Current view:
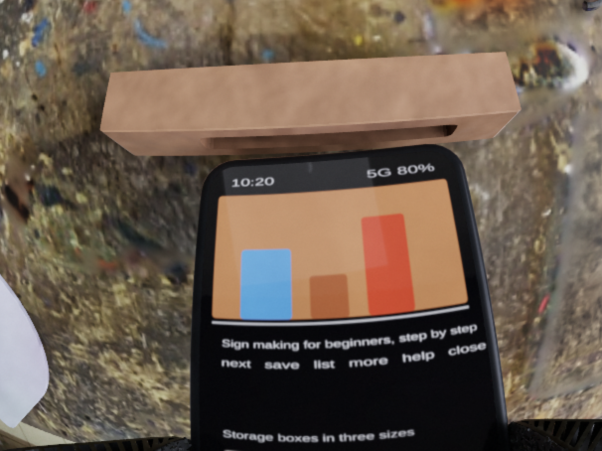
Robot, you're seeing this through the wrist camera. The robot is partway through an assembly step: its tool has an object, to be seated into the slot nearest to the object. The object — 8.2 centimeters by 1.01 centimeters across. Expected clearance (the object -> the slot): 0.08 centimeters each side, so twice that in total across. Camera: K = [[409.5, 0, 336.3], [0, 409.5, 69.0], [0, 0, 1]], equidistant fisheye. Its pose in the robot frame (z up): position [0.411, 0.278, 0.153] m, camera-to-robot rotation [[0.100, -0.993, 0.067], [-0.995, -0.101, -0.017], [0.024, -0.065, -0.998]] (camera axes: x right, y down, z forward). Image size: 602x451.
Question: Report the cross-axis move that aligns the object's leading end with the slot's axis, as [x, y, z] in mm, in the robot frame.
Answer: [0.6, 0.4, 1.4]

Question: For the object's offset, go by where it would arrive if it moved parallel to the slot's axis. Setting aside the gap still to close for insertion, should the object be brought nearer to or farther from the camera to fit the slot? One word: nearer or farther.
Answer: nearer

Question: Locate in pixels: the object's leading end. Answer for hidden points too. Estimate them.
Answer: x=330, y=158

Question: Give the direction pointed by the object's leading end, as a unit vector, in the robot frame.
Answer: [0.80, 0.12, -0.59]

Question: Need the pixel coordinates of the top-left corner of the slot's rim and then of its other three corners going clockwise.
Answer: x=196, y=137, x=459, y=123, x=450, y=136, x=206, y=149

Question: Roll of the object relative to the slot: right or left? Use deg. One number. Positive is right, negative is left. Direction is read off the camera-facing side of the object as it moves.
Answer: -4

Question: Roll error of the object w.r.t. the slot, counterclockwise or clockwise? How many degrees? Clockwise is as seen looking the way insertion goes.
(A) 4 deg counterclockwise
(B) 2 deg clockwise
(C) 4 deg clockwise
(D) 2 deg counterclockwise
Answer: A

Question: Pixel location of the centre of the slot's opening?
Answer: x=328, y=139

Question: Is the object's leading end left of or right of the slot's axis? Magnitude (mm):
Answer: 0 mm

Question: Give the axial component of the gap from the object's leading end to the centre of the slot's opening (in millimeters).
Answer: 6 mm

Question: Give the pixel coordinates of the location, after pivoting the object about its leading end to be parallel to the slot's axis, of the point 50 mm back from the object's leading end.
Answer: x=339, y=317

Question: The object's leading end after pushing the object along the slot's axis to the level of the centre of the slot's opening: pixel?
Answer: x=329, y=140

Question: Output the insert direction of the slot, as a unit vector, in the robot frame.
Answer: [0.89, 0.14, -0.42]

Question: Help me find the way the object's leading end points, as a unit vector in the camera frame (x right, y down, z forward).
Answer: [-0.05, -0.77, 0.64]

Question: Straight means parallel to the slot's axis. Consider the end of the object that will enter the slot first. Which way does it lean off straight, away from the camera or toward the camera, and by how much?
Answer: Away from the camera, 11°

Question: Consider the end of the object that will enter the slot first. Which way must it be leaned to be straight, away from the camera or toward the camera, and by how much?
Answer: Toward the camera, 11°
